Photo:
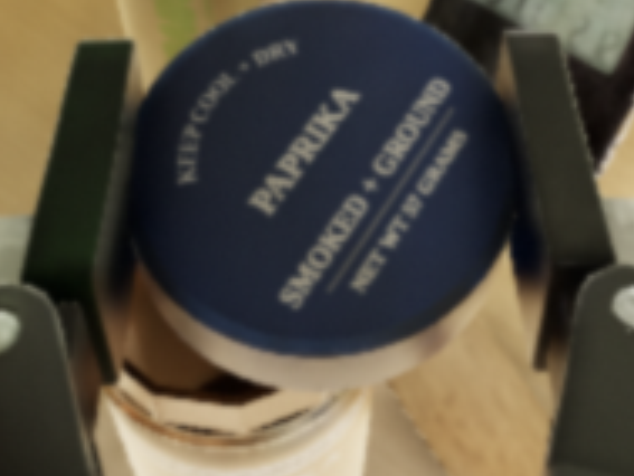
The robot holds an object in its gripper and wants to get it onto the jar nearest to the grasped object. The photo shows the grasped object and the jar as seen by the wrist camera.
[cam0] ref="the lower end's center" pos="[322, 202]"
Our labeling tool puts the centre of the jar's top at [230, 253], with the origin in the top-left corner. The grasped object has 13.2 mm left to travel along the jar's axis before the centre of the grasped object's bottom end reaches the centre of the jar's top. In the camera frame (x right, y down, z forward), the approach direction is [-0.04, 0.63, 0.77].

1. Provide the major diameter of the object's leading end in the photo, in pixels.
376 px
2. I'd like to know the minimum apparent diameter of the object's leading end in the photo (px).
345 px
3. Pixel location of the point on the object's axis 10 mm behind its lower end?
[321, 169]
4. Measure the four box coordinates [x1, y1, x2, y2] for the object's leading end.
[132, 45, 507, 392]
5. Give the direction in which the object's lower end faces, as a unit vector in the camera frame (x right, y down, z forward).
[-0.04, 0.57, 0.82]
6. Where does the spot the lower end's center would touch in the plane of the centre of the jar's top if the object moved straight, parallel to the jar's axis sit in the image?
[322, 249]
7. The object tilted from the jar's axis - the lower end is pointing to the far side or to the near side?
far side
